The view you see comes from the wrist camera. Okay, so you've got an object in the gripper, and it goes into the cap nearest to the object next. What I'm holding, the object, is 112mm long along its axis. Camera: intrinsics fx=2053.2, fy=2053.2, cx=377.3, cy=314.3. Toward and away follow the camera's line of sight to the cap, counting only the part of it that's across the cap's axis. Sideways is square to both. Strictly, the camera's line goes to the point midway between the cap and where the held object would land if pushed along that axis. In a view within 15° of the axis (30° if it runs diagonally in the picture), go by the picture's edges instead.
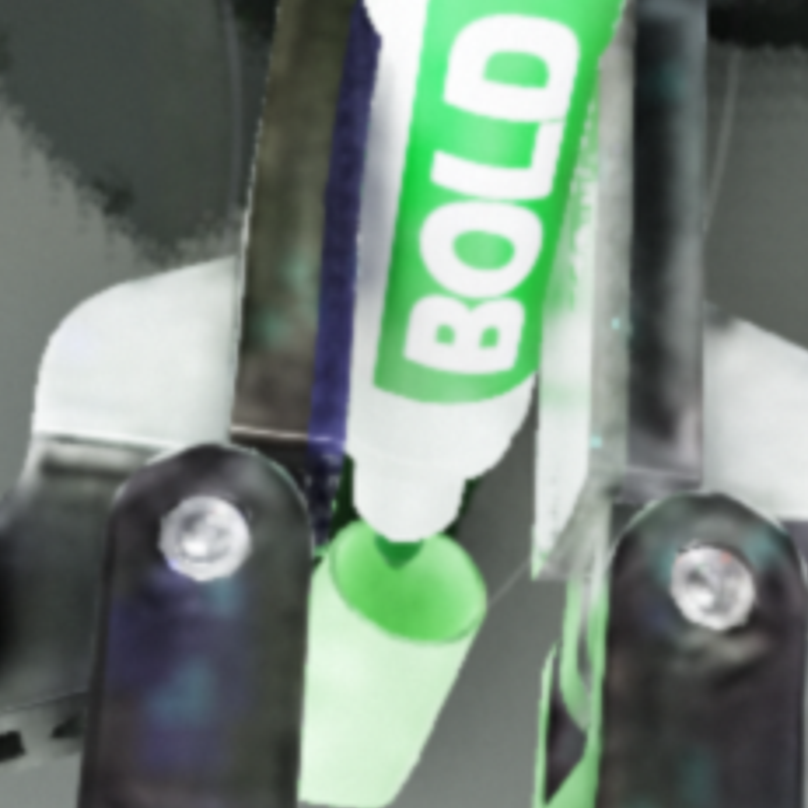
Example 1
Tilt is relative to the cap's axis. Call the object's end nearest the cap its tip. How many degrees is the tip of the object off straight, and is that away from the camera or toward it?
7.5°, away from the camera
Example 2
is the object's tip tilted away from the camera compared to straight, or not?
yes
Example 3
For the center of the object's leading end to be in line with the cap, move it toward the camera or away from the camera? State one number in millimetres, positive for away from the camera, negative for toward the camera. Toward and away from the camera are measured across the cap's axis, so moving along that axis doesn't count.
+2.0
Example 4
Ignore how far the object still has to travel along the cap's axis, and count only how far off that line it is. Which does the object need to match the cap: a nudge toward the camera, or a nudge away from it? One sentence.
It needs a nudge away from the camera.
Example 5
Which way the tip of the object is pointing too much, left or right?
It points too much to the right.
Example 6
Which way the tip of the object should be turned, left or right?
It should be turned to the left.
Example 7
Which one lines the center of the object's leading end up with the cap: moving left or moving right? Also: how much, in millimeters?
Right, 1.7 mm
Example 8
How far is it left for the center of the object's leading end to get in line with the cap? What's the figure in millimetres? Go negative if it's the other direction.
-1.7
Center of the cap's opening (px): (408, 579)
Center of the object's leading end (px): (395, 562)
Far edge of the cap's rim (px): (432, 532)
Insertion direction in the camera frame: [-0.32, 0.71, 0.62]
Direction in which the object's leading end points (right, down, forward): [-0.10, 0.71, 0.69]
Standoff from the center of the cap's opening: 3.1 mm
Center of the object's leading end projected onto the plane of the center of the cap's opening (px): (383, 584)
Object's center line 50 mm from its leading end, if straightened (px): (617, 128)
